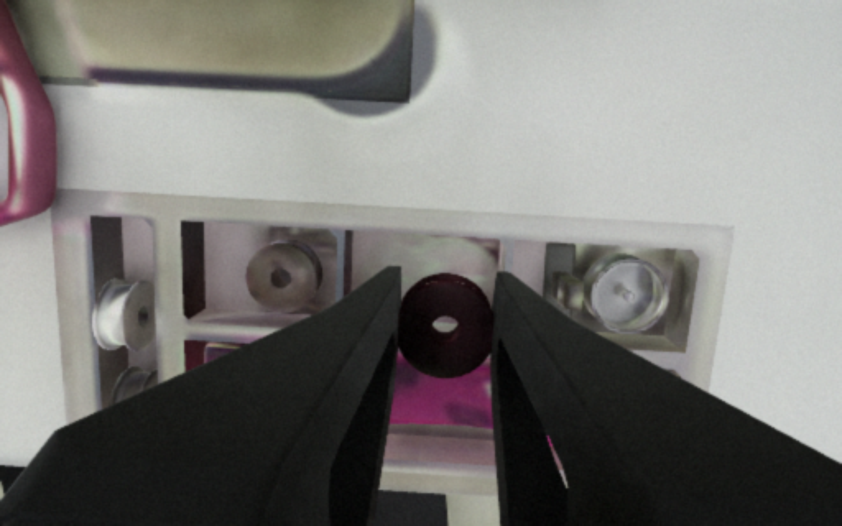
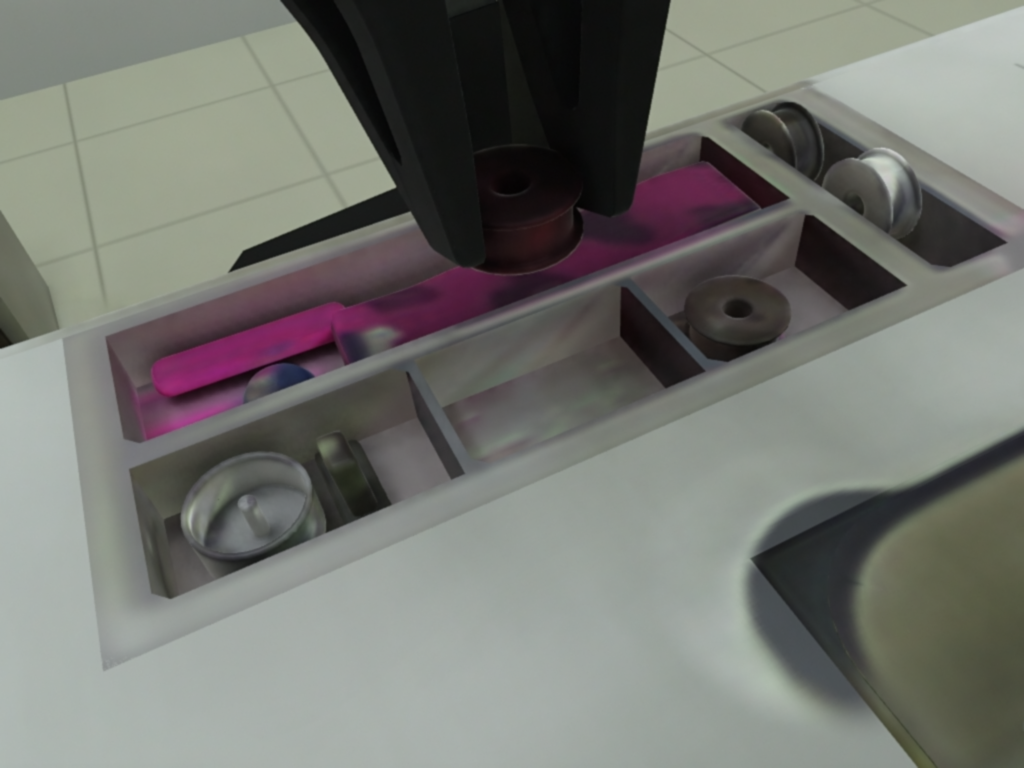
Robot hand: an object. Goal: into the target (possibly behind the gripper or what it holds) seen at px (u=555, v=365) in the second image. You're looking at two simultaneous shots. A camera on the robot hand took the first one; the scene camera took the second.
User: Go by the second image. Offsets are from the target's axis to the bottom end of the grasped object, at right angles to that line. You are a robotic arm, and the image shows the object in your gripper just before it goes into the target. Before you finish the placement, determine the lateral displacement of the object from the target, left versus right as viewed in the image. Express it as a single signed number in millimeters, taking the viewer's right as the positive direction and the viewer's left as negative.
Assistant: -4.9 mm
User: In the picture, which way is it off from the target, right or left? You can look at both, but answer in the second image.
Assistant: left
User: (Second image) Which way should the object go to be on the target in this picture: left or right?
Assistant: right
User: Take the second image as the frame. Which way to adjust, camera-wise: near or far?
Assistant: Far.
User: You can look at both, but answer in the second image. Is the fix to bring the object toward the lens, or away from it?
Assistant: Away from the lens, 2.7 mm.
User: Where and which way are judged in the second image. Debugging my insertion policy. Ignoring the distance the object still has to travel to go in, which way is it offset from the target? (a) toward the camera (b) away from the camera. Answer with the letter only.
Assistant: a
